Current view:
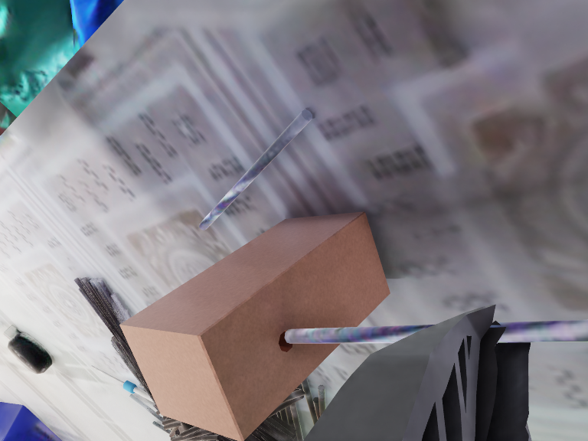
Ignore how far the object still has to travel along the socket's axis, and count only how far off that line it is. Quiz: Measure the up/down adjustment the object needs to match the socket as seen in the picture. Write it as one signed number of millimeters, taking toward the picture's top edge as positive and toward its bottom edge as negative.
-1.7 mm
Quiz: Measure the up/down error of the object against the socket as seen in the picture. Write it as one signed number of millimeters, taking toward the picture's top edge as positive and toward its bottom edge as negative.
+1.7 mm
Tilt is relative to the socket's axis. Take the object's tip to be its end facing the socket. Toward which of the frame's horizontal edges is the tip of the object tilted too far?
Toward the bottom edge
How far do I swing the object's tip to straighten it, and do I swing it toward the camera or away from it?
1.9°, toward the camera
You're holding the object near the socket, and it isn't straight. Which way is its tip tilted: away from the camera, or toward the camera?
away
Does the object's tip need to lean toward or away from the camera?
It needs to lean toward the camera.
